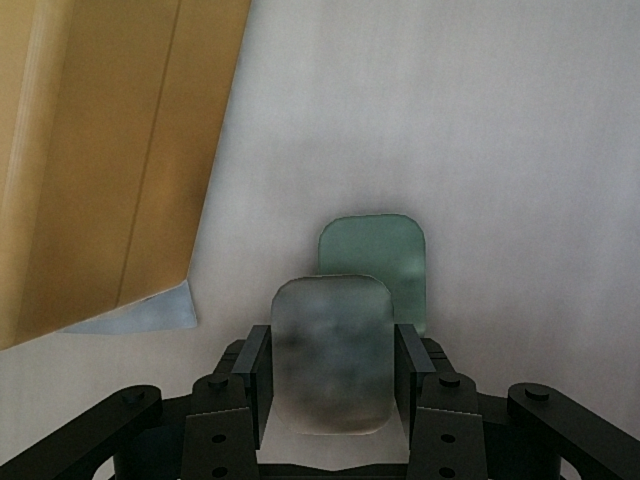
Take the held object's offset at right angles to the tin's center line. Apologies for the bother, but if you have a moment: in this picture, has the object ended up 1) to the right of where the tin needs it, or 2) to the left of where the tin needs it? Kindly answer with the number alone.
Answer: 2
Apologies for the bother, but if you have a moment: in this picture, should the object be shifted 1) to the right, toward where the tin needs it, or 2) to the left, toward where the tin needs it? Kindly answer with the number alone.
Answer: 1
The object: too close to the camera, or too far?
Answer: Too far
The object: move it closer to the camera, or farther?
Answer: Closer
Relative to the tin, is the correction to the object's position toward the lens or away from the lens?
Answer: Toward the lens
